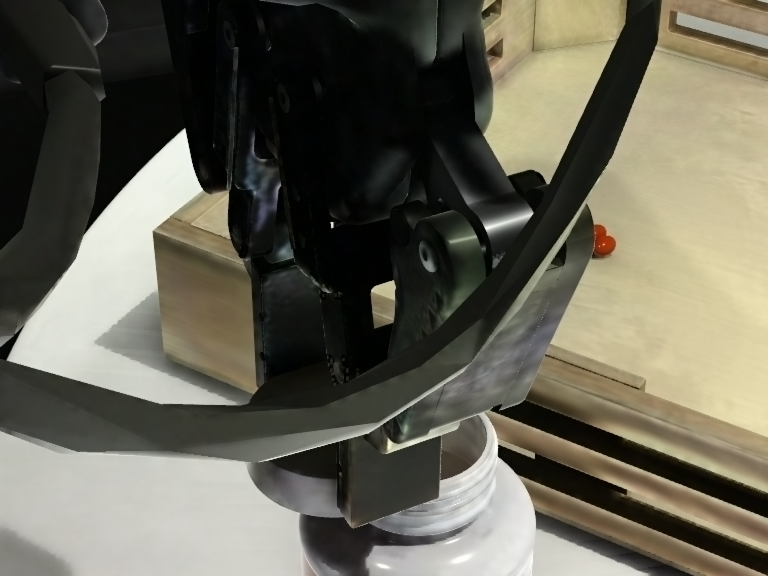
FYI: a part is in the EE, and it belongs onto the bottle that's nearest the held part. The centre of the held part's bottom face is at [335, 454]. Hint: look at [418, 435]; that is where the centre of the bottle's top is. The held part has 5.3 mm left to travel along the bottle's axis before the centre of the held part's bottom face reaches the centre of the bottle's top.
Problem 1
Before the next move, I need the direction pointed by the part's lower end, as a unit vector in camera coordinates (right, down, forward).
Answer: [0.00, 0.80, 0.60]
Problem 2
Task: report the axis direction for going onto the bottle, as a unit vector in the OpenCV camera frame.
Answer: [0.00, 0.80, 0.60]
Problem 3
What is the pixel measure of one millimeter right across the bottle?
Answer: 4.4
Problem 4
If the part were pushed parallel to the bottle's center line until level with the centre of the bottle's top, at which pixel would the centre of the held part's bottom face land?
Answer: [336, 471]
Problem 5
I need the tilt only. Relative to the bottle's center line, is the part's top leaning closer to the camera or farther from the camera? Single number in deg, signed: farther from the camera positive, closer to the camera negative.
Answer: 0
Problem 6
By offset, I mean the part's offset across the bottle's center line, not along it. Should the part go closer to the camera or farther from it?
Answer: Farther
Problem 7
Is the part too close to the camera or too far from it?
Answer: Too close
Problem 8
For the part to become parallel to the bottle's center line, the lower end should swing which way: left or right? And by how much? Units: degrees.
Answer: 0 deg
